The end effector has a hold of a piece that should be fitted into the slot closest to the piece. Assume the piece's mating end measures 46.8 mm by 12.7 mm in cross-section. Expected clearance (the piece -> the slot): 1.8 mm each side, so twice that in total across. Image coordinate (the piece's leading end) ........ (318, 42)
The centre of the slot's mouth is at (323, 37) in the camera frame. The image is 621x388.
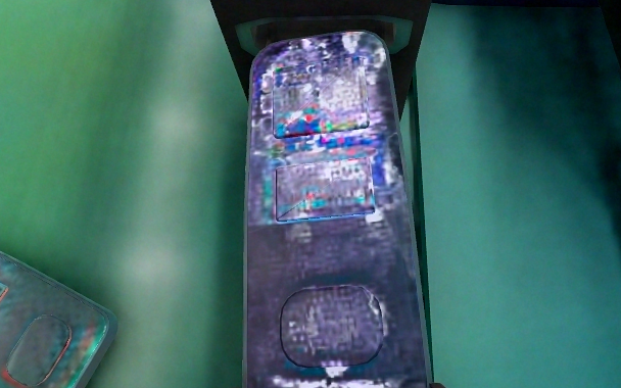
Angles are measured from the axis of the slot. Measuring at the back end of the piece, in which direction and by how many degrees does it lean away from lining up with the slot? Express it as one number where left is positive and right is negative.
-3°
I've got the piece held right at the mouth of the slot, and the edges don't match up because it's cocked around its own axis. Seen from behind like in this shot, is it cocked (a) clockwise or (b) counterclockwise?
b
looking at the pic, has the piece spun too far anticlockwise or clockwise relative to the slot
anticlockwise
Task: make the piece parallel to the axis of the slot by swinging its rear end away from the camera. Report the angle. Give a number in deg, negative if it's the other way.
0
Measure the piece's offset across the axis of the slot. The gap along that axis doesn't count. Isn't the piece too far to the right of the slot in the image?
No
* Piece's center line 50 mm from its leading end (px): (325, 173)
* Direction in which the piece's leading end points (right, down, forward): [-0.04, -0.93, 0.37]
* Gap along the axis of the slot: 3 mm
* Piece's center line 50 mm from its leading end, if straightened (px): (315, 173)
